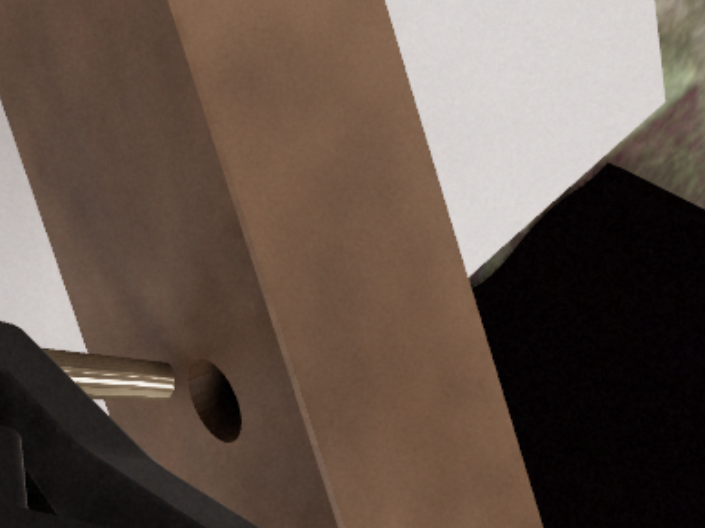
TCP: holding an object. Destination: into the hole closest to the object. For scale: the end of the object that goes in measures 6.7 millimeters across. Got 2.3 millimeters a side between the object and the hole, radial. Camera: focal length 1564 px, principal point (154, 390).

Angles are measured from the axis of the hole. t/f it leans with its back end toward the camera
true
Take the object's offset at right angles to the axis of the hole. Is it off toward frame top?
Yes
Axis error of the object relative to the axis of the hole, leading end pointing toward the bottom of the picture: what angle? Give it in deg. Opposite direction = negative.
23.6
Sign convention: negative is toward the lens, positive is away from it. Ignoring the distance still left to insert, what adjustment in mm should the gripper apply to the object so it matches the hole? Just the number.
-6
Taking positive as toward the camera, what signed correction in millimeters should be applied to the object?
+6 mm
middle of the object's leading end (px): (166, 382)
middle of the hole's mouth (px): (214, 401)
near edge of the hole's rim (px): (234, 392)
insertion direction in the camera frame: [0.83, -0.35, 0.44]
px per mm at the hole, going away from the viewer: 3.8
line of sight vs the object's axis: 61.0°
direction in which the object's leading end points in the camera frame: [0.88, 0.06, 0.48]
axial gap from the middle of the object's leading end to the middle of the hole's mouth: 2 mm
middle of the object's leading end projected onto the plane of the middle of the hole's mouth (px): (178, 376)
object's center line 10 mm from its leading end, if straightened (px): (100, 410)
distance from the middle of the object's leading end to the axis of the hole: 8 mm
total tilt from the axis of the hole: 24.3°
